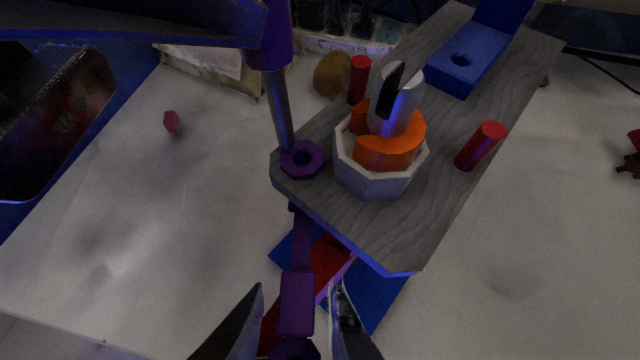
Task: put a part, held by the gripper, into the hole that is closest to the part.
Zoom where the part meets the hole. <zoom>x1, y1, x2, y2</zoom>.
<zoom>230, 90, 330, 190</zoom>
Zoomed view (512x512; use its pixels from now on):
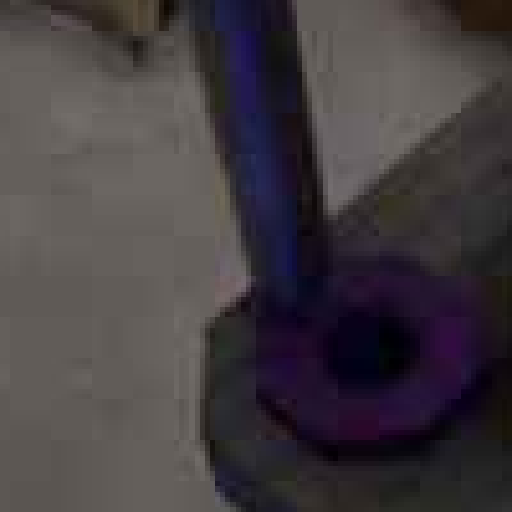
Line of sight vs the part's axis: 38°
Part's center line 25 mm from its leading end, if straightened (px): (256, 61)
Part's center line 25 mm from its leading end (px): (248, 59)
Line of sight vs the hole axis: 35°
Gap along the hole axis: 1 mm
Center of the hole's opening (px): (367, 341)
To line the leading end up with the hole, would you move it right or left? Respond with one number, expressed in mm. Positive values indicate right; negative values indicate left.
5
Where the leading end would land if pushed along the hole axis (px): (297, 300)
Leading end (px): (296, 291)
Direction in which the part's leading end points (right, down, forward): [0.02, 0.50, 0.86]
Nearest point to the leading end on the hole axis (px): (366, 332)
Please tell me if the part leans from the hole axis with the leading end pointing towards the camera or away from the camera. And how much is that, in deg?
Towards, 1°
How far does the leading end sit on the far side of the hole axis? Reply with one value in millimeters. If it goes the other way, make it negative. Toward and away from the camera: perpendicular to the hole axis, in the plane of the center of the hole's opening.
5
